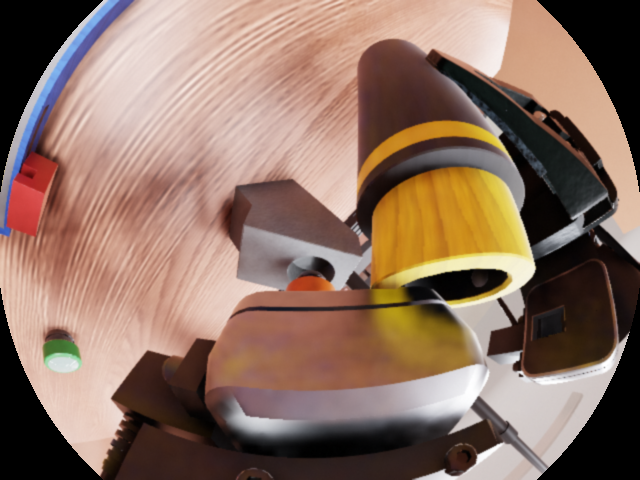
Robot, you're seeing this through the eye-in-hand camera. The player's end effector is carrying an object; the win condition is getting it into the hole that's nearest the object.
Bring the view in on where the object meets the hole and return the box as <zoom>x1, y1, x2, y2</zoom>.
<zoom>260, 220, 360, 320</zoom>
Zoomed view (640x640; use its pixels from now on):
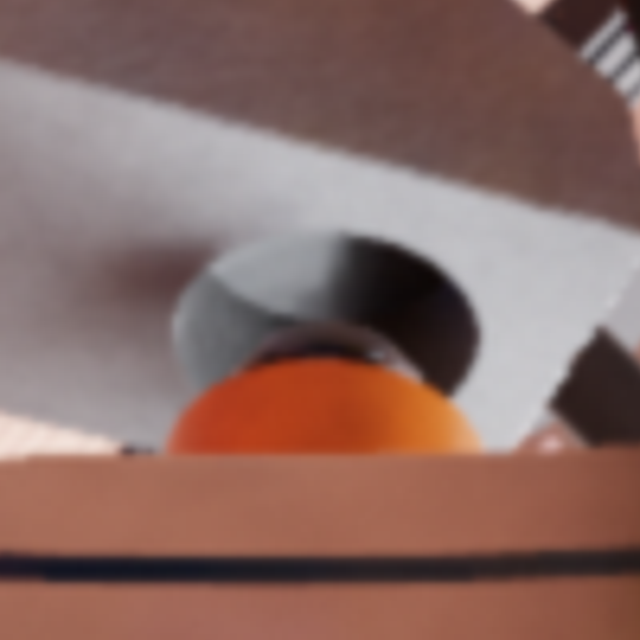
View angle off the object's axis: 43°
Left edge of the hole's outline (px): (173, 336)
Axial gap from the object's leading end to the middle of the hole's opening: 5.7 mm
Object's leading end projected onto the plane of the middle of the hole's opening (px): (327, 343)
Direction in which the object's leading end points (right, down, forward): [-0.02, -0.55, 0.84]
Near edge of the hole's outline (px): (329, 231)
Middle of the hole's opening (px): (326, 342)
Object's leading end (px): (325, 383)
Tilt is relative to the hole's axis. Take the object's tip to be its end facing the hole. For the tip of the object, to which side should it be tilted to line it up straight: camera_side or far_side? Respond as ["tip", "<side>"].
["tip", "camera_side"]
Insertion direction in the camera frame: [0.00, -0.64, 0.77]
